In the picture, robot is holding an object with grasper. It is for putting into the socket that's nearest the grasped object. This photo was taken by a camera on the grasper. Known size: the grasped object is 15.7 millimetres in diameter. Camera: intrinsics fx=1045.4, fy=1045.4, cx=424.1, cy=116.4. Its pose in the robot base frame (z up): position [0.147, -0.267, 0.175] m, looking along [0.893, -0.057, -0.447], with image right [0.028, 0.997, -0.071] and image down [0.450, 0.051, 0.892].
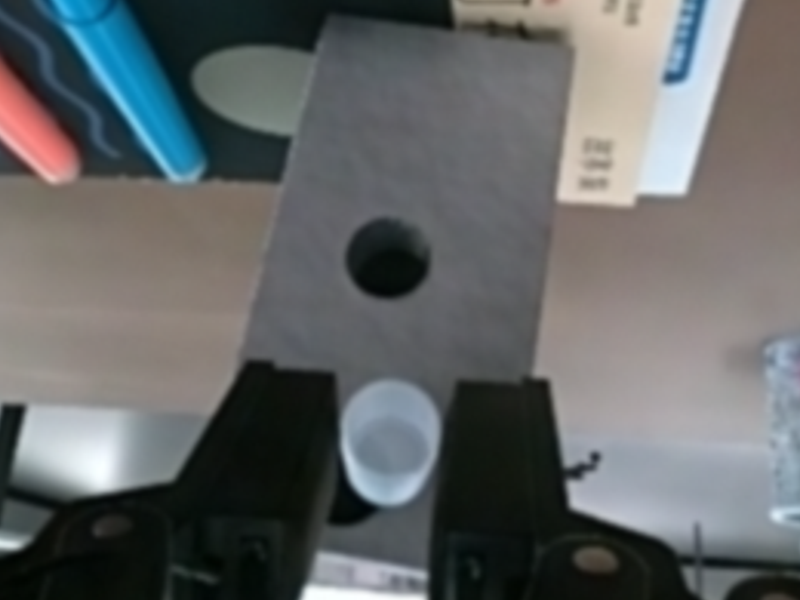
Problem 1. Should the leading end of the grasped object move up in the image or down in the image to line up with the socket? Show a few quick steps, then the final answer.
Leading end at (388, 459), socket at (343, 476)
Gap along the axis ≈ 5.1 mm
Pushed straight in, it lands at (390, 464)
Its miss has a component of 11.8 px up in the image
Scale that way ≈ 5.62 px/mm
Offset = 11.8 / 5.62 = 2.1 mm
Answer: Down
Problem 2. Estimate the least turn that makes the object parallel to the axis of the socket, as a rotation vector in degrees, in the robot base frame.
[0, 0, 4]
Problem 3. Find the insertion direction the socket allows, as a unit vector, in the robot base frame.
[1.00, 0.00, 0.00]
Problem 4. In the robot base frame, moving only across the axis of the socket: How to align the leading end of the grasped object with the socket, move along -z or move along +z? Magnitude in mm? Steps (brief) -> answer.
Move right ≈ -8.7 mm, along [0.00, 1.00, -0.07]
Move down in the image ≈ 2.1 mm, along [0.00, 0.07, 1.00]
z: -8.7 × -0.07 + 2.1 × 1.0 = 2.7 mm
Answer: +z, 2.7 mm
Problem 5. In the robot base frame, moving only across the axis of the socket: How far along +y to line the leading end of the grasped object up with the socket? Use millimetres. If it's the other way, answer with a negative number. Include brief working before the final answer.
Move right ≈ -8.7 mm, along [0.00, 1.00, -0.07]
Move down in the image ≈ 2.1 mm, along [0.00, 0.07, 1.00]
y: -8.7 × 1.0 + 2.1 × 0.07 = -8.6 mm
Answer: -8.6
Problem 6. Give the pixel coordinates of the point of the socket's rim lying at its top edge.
(344, 427)
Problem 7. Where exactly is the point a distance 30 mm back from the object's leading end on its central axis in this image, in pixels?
(391, 430)
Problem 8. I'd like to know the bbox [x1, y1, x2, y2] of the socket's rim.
[296, 427, 390, 526]
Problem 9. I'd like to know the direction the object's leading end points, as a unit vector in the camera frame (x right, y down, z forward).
[-0.04, 0.44, 0.89]
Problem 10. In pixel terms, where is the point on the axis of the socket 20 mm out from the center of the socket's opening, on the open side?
(331, 459)
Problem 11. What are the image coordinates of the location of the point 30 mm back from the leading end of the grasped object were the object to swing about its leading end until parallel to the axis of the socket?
(377, 429)
